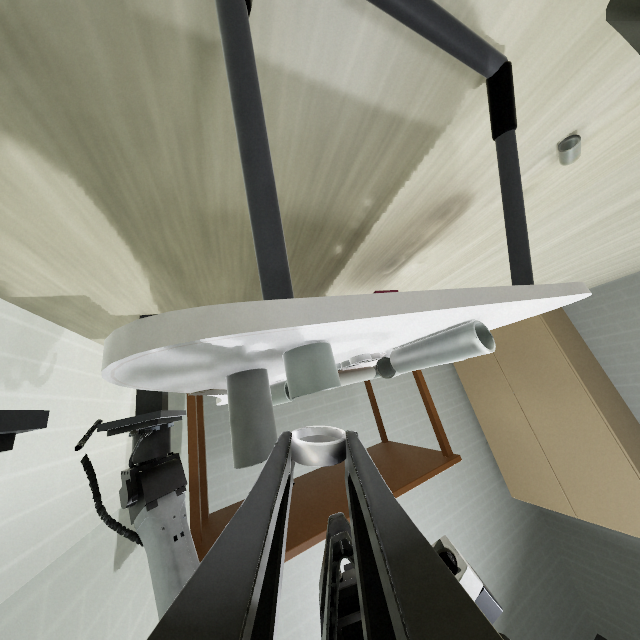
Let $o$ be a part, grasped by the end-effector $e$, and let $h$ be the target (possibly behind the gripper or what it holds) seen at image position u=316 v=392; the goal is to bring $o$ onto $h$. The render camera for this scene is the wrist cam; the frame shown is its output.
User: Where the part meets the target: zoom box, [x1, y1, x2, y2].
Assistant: [240, 350, 370, 480]
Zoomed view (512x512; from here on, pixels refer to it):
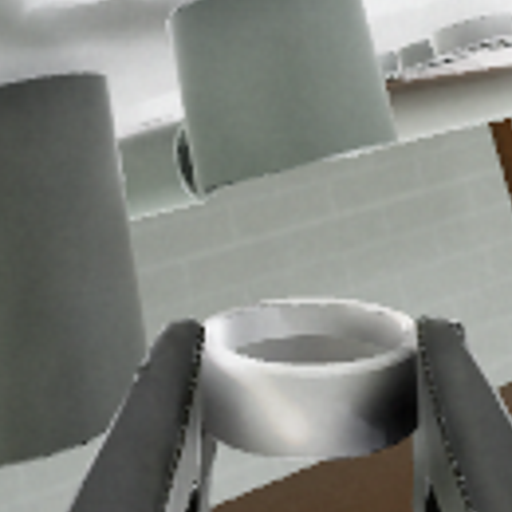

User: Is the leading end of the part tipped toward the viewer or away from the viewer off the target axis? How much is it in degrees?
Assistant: 7 degrees toward

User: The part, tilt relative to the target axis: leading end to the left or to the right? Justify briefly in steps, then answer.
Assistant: Leading end at [310, 329]
10 mm back along its center line: [309, 427]
If it were straight, that would be at [330, 428]
The difference has a component of 20.5 px to the left
At about 9.07 px/mm, that's 20.5 / 9.07 = 2.3 mm
Its back end leans asin(2.3 / 10) = 13° that way, so its leading end points to the right
Final answer: Right

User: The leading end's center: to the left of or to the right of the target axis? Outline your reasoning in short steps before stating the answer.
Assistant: Leading end at [310, 329], target at [299, 167]
Gap along the axis ≈ 17.4 mm
Pushed straight on, it lands at [277, 173]
Its miss has a component of 23.2 px to the left
Scale that way ≈ 8.14 px/mm
Offset = 23.2 / 8.14 = 2.9 mm
Final answer: Left
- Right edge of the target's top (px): [399, 142]
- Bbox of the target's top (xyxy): [197, 142, 400, 193]
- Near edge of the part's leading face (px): [313, 372]
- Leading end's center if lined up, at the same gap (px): [332, 317]
